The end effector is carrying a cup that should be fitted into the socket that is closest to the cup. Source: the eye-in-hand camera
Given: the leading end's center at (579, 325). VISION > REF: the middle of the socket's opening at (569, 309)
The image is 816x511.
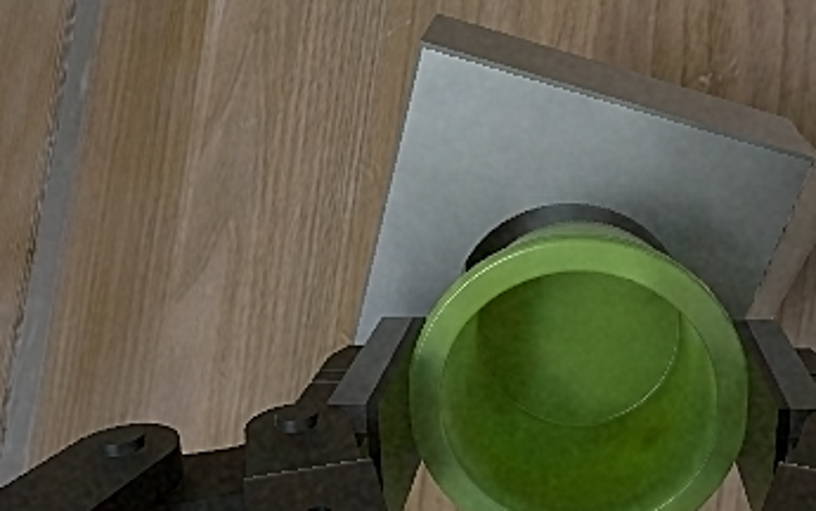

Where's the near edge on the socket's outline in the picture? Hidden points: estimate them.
(566, 203)

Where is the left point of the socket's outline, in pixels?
(454, 312)

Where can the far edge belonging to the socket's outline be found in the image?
(572, 405)

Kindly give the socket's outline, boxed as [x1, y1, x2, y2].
[454, 203, 683, 405]

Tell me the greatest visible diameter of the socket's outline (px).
229

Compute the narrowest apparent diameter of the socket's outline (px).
200

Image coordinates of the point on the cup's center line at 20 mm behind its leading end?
(579, 367)

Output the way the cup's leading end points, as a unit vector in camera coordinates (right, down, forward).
[0.00, -0.28, 0.96]

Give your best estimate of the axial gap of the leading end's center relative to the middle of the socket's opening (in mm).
6

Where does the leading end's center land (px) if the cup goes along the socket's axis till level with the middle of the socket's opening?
(579, 309)

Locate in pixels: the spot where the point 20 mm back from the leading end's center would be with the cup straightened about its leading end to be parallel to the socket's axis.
(581, 385)

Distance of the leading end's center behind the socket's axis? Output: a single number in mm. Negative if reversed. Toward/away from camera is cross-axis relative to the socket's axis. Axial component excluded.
0

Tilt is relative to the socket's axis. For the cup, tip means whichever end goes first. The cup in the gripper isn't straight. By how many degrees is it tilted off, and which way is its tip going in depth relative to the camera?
10°, tip away from the camera

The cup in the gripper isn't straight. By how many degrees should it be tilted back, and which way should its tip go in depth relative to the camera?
10°, tip toward the camera

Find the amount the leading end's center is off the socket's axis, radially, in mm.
2
